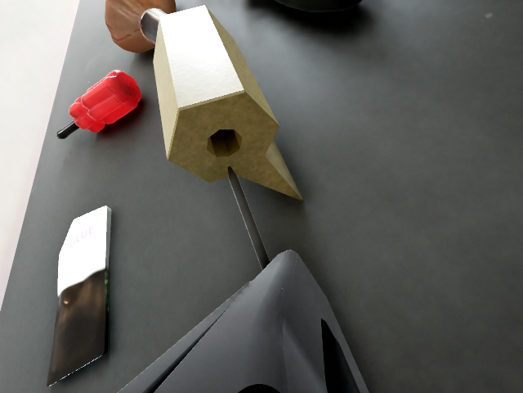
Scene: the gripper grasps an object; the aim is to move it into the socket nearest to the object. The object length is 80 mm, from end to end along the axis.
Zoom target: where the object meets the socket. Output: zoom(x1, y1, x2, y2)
zoom(100, 100, 300, 300)
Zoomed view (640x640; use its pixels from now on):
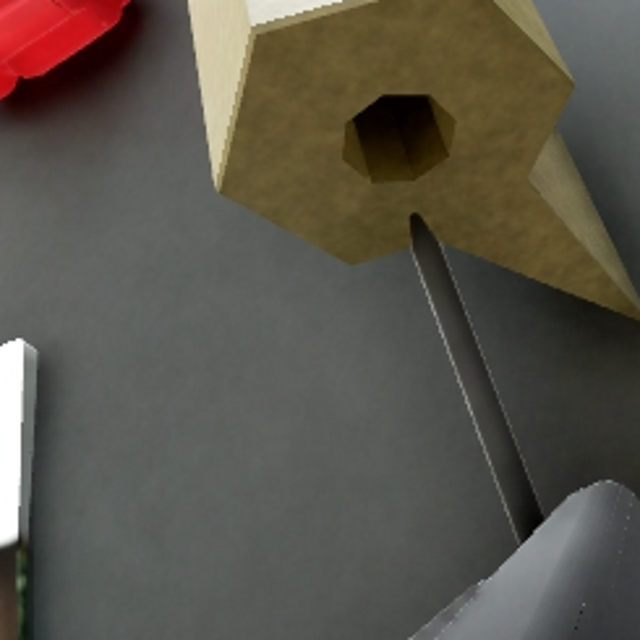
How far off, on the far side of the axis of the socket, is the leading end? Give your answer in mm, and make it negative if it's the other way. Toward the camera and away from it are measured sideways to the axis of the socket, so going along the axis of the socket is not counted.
5.1
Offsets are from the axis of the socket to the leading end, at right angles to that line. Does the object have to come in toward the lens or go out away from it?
in
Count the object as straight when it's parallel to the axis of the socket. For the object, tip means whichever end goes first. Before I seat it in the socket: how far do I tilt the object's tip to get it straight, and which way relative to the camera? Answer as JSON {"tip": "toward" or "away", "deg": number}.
{"tip": "away", "deg": 14}
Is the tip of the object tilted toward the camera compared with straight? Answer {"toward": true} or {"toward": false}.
{"toward": true}
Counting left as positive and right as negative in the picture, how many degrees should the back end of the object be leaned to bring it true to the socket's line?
2°
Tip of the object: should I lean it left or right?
Right.
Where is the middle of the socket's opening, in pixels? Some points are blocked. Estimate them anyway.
(399, 140)
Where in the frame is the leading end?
(413, 214)
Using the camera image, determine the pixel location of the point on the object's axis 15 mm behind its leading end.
(482, 398)
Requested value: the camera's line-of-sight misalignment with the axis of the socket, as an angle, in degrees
42
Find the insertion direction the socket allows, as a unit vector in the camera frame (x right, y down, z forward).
[-0.29, -0.76, 0.58]
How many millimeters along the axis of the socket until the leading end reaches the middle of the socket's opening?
2.4 mm
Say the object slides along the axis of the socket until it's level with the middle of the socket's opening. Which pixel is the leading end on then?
(406, 192)
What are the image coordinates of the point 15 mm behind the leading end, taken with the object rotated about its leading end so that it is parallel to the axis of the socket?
(465, 379)
